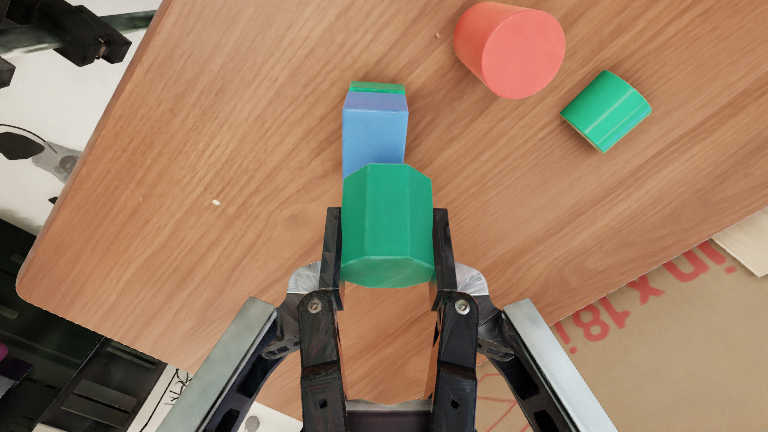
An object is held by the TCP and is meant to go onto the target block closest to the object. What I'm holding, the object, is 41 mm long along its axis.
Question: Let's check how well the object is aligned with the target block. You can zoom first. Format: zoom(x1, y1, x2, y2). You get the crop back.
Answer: zoom(250, 70, 520, 340)
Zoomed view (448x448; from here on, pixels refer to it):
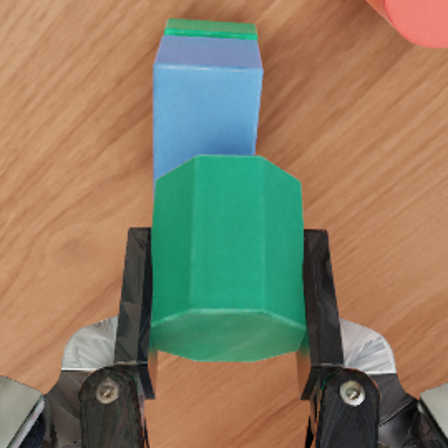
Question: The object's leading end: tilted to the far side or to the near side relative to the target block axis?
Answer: Near side
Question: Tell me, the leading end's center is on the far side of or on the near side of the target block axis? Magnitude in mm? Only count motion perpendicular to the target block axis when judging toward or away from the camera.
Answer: Far side, 0.2 mm
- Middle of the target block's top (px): (203, 168)
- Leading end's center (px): (227, 195)
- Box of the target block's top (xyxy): [152, 62, 264, 255]
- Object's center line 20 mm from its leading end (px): (227, 262)
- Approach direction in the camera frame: [0.00, -0.55, 0.84]
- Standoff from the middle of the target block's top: 15.4 mm
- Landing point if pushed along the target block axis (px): (227, 169)
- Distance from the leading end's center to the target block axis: 6.9 mm
